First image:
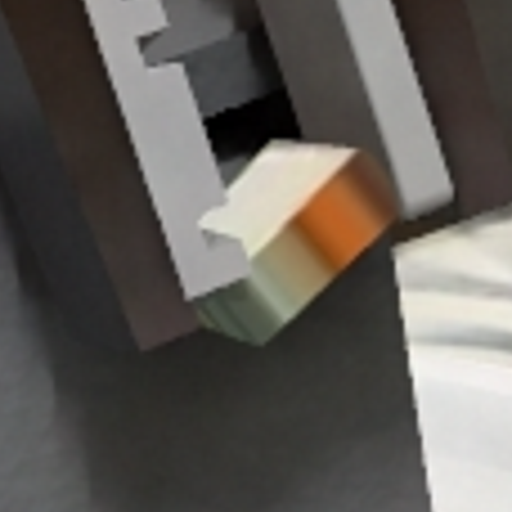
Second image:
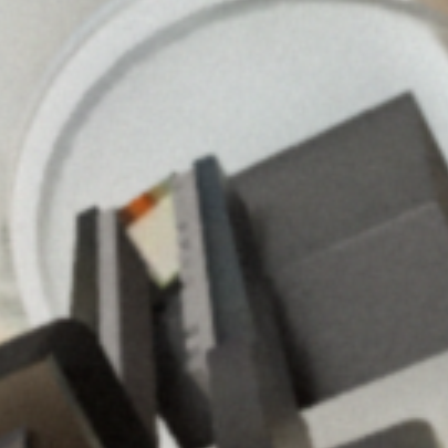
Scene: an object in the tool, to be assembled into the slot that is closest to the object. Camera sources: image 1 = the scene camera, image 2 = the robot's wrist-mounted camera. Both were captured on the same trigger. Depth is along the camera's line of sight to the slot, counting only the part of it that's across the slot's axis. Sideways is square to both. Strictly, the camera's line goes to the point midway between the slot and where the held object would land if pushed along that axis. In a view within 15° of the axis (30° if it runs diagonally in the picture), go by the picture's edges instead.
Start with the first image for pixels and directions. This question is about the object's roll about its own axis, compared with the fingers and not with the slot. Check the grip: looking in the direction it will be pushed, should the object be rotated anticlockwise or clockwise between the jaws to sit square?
It should be rotated clockwise between the jaws.
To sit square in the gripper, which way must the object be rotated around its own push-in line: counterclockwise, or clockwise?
It must be rotated clockwise, by 22 degrees.
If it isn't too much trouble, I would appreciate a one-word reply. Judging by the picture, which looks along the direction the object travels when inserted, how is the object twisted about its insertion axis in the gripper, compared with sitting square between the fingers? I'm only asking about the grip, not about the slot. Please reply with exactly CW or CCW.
CCW
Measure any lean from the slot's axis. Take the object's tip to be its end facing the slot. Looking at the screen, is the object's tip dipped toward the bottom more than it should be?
Yes
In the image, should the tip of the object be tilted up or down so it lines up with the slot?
up
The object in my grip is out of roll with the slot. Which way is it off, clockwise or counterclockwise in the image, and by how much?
Counterclockwise, by 23°.
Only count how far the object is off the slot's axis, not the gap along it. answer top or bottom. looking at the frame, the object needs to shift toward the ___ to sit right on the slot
top
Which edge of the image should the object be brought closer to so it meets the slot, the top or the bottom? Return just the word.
top
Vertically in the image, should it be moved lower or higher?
Higher
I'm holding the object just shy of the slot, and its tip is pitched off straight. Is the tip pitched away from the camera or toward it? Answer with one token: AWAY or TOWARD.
AWAY
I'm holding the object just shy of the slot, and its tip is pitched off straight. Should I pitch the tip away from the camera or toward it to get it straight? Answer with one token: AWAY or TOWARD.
TOWARD
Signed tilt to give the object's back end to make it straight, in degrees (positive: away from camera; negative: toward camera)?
+15°
